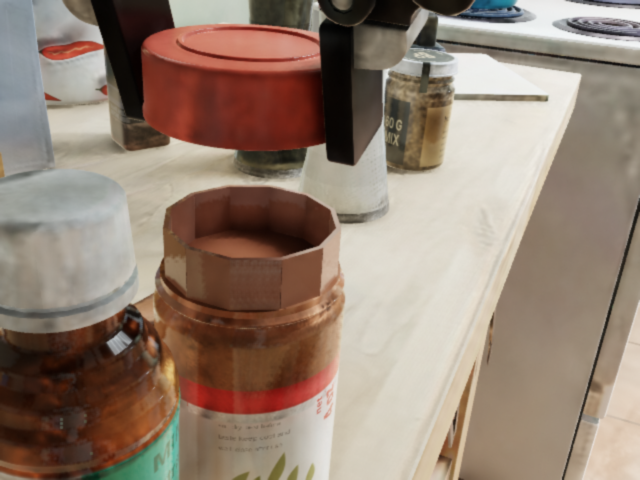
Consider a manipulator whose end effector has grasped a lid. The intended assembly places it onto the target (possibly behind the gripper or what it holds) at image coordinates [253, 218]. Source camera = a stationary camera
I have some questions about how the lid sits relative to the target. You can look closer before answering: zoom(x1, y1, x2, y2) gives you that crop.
zoom(40, 0, 420, 380)
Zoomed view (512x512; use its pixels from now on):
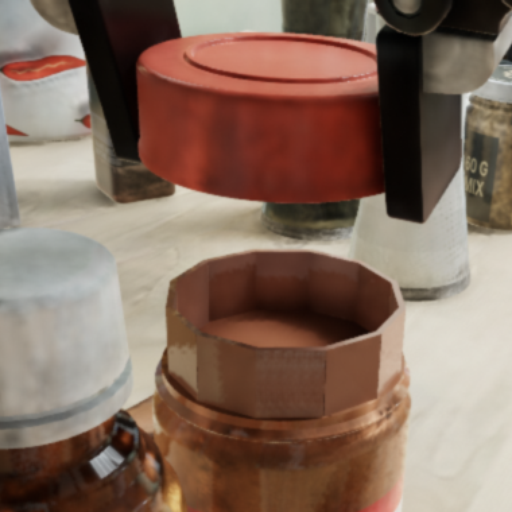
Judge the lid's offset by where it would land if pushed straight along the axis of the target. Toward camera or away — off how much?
5.4 mm away from the camera.
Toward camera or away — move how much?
5.4 mm toward the camera.
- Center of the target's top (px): [287, 293]
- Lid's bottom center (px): [283, 154]
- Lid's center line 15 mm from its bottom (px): [285, 78]
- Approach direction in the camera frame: [-0.06, 0.89, 0.45]
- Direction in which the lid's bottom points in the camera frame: [-0.07, 0.88, 0.46]
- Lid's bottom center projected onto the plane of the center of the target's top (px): [282, 282]
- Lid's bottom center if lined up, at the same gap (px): [289, 163]
